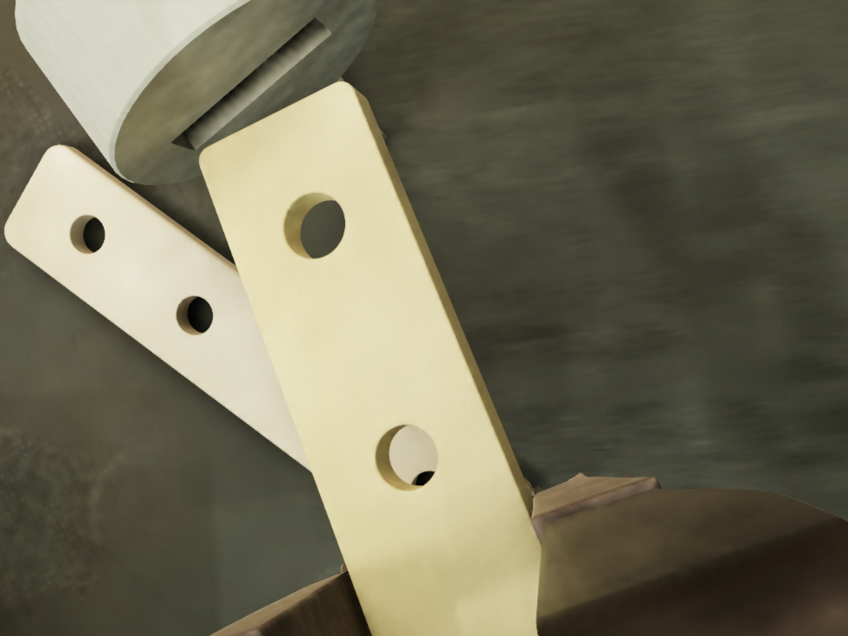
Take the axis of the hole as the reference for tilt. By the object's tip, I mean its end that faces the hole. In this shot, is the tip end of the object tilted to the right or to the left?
It's tilted to the right.

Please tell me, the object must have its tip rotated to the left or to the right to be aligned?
To the left.

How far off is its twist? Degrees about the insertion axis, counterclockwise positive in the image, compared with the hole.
+2

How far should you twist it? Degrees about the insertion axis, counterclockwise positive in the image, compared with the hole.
-2

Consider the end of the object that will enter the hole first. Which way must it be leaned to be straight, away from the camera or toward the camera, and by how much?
Toward the camera, 6°

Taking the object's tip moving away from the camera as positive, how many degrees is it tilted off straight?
6°

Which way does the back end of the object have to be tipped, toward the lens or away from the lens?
Away from the lens

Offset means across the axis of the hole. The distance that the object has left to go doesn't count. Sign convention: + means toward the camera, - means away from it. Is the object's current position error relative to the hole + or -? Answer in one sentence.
The error is +.

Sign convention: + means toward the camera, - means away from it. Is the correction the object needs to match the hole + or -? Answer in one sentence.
The correction is -.

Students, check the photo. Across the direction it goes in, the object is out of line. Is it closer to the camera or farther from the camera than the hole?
Closer

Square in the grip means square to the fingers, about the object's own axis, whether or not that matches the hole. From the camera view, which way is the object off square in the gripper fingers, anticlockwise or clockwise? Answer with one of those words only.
anticlockwise

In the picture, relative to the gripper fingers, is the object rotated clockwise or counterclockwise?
It's rotated counterclockwise.

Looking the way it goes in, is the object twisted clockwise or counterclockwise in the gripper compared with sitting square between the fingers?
It's twisted counterclockwise in the gripper.
